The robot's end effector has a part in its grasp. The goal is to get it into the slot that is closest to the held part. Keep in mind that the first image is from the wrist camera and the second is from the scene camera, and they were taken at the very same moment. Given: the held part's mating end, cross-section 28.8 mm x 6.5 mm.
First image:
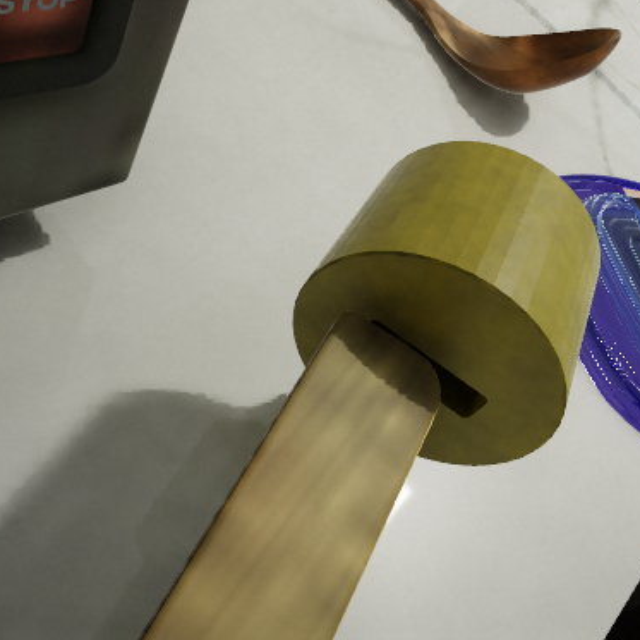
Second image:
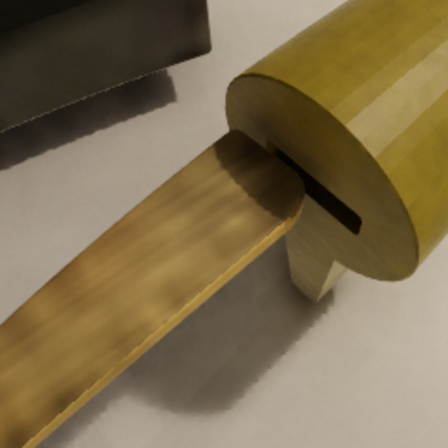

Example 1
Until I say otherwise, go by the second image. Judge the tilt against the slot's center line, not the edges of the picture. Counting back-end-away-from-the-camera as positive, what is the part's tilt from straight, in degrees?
-2 degrees
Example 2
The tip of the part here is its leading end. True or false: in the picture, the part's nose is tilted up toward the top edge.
False
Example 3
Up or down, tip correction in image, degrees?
Up 3°
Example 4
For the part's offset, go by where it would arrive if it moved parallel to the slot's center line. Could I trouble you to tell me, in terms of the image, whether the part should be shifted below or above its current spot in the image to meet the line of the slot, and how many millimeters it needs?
Below, 9.8 mm
